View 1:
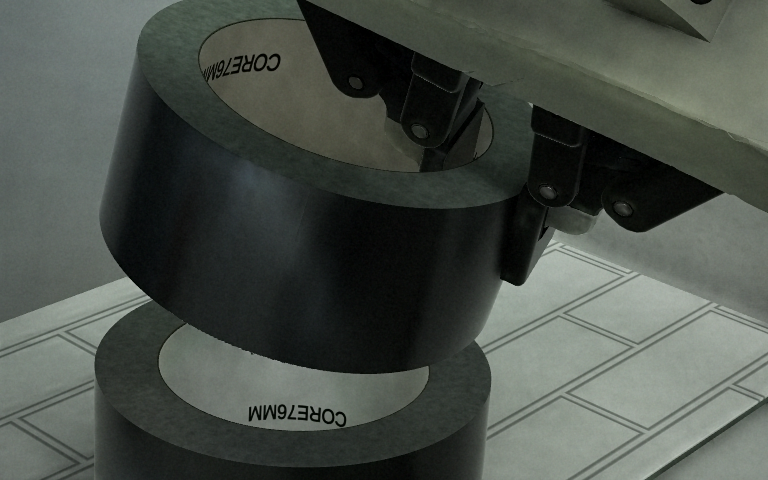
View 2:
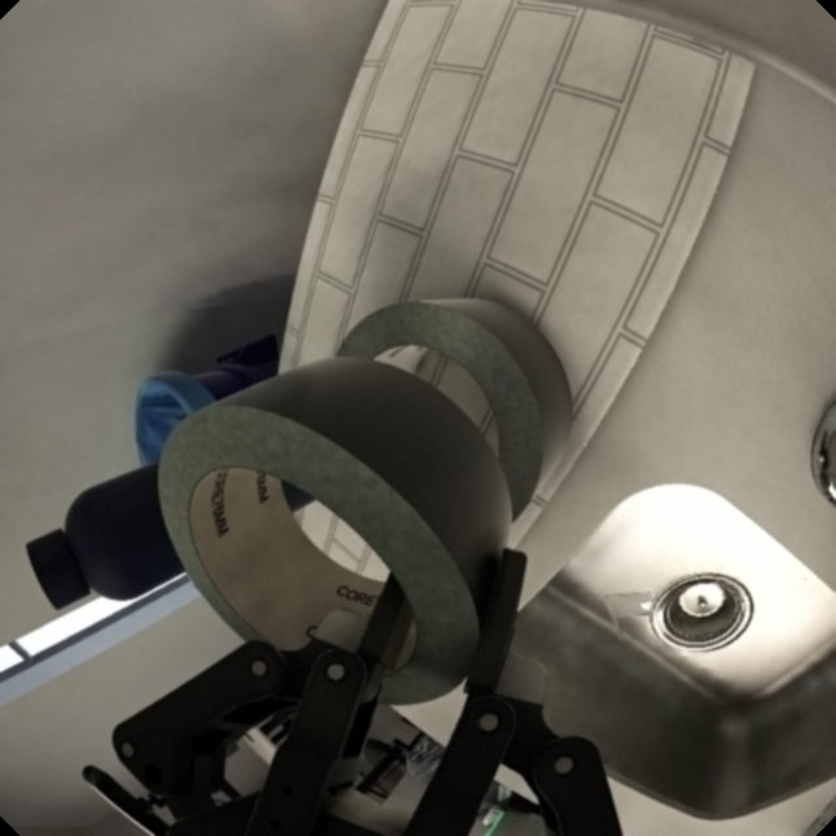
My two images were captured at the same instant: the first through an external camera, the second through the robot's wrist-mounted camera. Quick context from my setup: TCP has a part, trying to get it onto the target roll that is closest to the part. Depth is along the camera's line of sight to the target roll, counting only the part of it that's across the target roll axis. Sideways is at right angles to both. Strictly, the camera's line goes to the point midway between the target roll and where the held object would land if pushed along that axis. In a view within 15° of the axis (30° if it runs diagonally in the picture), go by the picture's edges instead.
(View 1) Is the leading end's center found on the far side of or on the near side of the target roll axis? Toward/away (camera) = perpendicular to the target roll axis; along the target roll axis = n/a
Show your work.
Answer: View 1: leading end at (299,250), target roll at (294,361)
View 2: leading end at (364,503), target roll at (416,433)
Let g be the gap along the axis, d the offset away from view 1's camera, and s the offset to the right in view 1
s ≈ -0.1 mm
In view 1 it looks 29.9 mm out along the axis: 0.88 g + 0.47 d = 29.9
In view 2 it looks 13.5 mm across the axis (down is positive): -0.97 d + 0.26 s = 13.5
Solving: g = 41.4 mm, d = -13.9 mm
Answer: near side
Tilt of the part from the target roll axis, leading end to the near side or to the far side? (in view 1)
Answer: far side
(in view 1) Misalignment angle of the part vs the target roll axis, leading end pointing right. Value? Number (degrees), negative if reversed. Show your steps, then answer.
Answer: Leading end at (299,250)
30 mm back along its center line: (328,155)
If it were straight, that would be at (304,146)
The difference has a component of 24.2 px right
At about 3.83 px/mm, that's 24.2 / 3.83 = 6.3 mm
Its back end leans asin(6.3 / 30) = 12° that way, so its leading end points left
Answer: -12
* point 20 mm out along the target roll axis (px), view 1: (297,298)
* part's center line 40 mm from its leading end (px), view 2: (304,571)
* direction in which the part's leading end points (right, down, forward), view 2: [0.34, -0.34, 0.87]
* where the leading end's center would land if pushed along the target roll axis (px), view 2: (425,463)
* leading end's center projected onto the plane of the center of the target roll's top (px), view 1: (292,385)
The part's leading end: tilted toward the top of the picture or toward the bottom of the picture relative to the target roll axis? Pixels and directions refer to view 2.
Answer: up
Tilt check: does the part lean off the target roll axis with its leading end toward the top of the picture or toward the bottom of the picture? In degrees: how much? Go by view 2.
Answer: up, 10°
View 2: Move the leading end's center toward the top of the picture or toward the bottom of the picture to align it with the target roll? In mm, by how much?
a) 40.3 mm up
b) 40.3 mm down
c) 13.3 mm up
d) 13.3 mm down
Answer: c
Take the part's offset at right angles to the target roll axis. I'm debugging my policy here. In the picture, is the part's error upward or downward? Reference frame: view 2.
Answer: Downward
